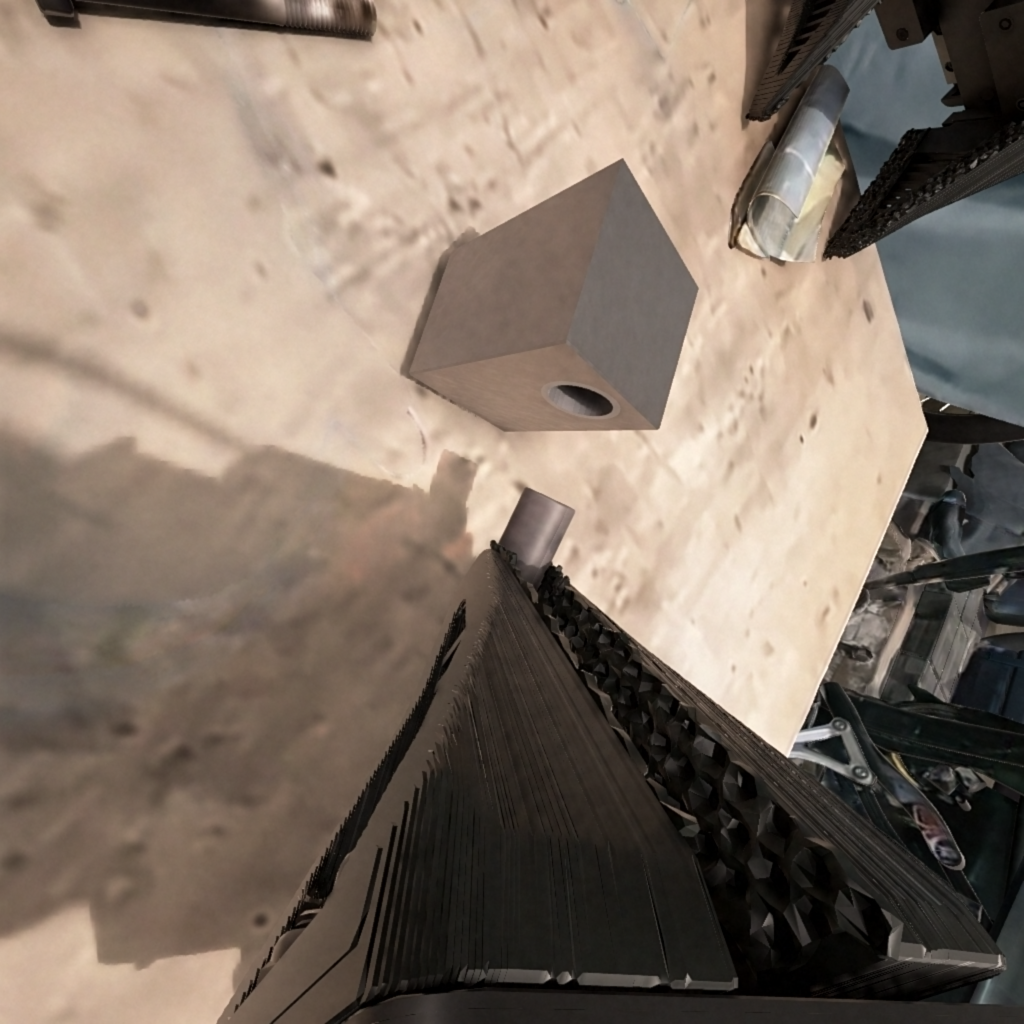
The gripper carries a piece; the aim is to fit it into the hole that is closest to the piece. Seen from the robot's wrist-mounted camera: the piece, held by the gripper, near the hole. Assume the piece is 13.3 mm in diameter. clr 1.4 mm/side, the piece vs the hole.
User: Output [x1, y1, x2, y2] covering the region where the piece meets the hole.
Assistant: [400, 330, 730, 660]
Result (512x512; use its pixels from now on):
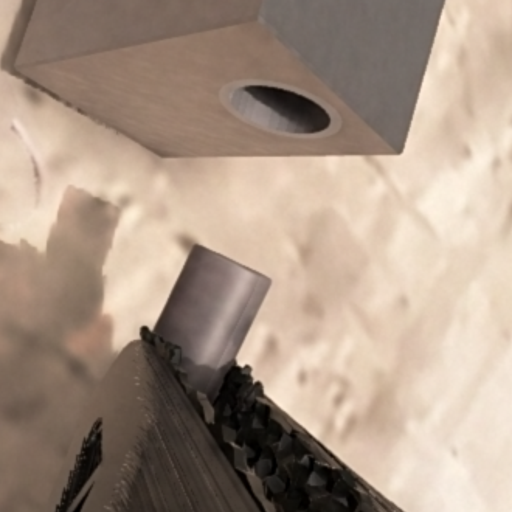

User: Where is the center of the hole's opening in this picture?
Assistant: (279, 111)

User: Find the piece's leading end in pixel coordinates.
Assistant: (233, 261)

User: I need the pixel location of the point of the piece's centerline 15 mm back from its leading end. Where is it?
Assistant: (191, 348)

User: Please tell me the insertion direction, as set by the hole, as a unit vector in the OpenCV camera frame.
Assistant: [0.30, -0.95, 0.11]

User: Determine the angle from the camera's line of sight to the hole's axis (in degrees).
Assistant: 67 degrees

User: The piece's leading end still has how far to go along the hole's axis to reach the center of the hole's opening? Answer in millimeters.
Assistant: 25 mm

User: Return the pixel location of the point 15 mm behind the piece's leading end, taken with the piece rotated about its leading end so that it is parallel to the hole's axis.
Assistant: (205, 355)

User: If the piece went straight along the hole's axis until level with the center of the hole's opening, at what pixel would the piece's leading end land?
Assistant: (279, 112)

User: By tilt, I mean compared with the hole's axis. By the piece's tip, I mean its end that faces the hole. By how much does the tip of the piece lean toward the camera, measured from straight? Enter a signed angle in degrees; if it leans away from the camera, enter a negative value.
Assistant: 9°

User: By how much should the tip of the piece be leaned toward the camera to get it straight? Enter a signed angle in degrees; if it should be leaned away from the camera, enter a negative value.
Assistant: -9°

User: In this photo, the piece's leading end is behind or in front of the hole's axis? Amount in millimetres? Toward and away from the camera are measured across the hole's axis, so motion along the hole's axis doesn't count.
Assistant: 0 mm

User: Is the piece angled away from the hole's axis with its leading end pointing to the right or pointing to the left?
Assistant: Right

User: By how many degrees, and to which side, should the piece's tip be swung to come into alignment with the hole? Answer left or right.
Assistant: 9 degrees, left
